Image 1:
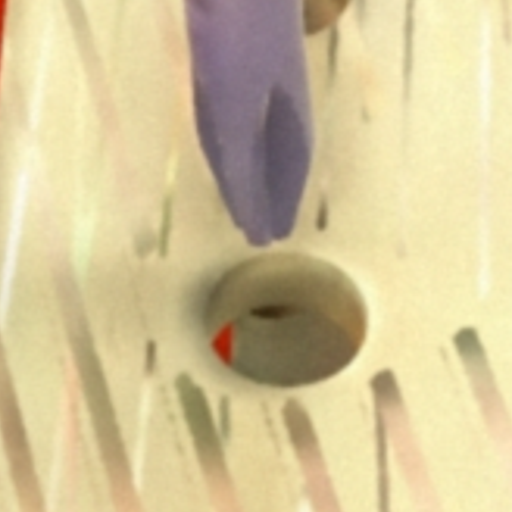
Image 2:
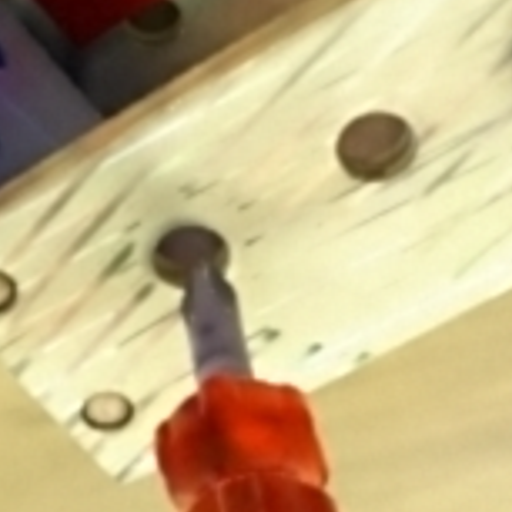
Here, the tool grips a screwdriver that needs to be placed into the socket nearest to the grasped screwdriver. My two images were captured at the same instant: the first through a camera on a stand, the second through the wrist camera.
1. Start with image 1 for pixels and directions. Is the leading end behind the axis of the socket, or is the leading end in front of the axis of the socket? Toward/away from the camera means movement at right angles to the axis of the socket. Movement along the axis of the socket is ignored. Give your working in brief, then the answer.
Image 1: leading end at (265, 230), socket at (286, 316)
Image 2: leading end at (202, 271), socket at (191, 258)
Let g be the gap along the axis, d the offset away from image 1's camera, and s the offset to the right in image 1
s ≈ -2.3 mm
In image 1 it looks 7.6 mm out along the axis: 0.55 g + 0.84 d + 0.01 s = 7.6
In image 2 it looks 2.5 mm out along the axis: 0.56 g - 0.36 d + 0.74 s = 2.5
Solving: g = 9.4 mm, d = 2.9 mm
Answer: behind
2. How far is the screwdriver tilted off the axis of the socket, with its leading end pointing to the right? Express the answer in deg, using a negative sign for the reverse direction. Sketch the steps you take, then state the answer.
Leading end at (265, 230)
20 mm back along its center line: (249, 74)
If it were straight, that would be at (271, 90)
The difference has a component of 23.1 px to the left
At about 12.12 px/mm, that's 23.1 / 12.12 = 1.9 mm
Its tail end leans asin(1.9 / 20) = 5° that way, so its leading end points to the right
Answer: 5
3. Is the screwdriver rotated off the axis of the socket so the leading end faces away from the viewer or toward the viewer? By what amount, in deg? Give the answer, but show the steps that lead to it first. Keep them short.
If it were straight, the screwdriver would be seen about 35° from end-on
It's seen about 40° from end-on
Its tail end leans 40 - 35 = 5° away from the viewer, so its leading end points toward the viewer
Answer: toward, 5°
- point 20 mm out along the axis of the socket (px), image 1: (294, 188)
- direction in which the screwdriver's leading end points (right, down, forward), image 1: [0.10, 0.65, 0.75]
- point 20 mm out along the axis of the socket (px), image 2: (199, 321)
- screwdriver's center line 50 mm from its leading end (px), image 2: (233, 422)
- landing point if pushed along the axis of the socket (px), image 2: (198, 242)
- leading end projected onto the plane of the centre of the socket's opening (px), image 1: (263, 289)
